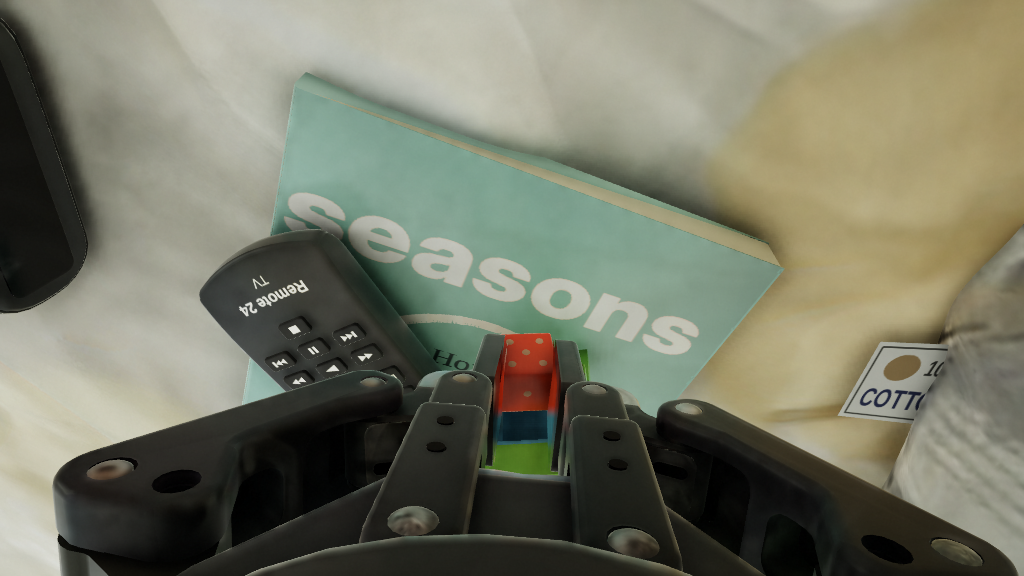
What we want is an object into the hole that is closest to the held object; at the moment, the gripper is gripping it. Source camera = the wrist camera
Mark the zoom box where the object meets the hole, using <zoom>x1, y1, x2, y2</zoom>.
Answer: <zoom>430, 340, 590, 500</zoom>
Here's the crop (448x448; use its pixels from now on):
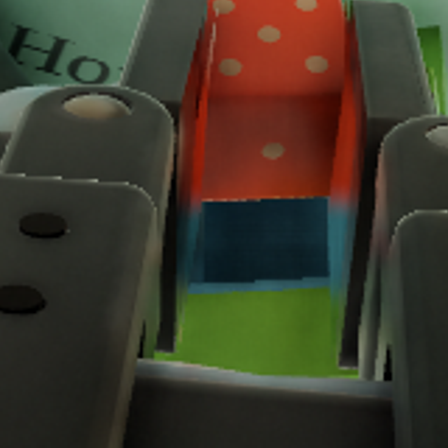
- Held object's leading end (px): [260, 142]
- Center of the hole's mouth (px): [271, 198]
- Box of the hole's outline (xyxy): [184, 116, 359, 285]
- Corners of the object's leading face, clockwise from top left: [179, 88], [326, 83], [347, 200], [189, 207]
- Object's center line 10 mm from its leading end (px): [265, 77]
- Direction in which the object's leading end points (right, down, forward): [-0.04, 0.77, 0.63]
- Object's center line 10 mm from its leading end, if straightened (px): [244, 96]
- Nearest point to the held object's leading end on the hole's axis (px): [259, 167]
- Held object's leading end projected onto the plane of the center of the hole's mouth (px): [271, 174]
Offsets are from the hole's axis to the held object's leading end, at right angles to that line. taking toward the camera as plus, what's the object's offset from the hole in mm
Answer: -3 mm
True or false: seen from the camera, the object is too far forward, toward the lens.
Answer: False
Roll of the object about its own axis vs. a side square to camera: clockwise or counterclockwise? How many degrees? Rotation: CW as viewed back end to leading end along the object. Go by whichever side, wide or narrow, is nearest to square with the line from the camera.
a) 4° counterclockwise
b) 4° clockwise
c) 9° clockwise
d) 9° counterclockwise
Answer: d
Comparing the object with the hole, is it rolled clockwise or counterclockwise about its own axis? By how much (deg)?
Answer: 7° counterclockwise
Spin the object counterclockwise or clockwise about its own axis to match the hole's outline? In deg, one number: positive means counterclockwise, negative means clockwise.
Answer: -7
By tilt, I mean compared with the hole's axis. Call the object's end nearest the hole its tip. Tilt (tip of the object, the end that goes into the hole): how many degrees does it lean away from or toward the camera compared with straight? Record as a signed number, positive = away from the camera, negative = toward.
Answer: -9°
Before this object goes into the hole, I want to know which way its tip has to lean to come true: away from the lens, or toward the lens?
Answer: Away from the lens
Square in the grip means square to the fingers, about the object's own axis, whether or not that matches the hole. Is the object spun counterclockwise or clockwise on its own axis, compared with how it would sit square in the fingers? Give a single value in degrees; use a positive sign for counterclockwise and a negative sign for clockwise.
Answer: +9
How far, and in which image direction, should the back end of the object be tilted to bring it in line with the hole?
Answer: 16° to the left
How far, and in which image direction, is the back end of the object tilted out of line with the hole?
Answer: 16° to the right
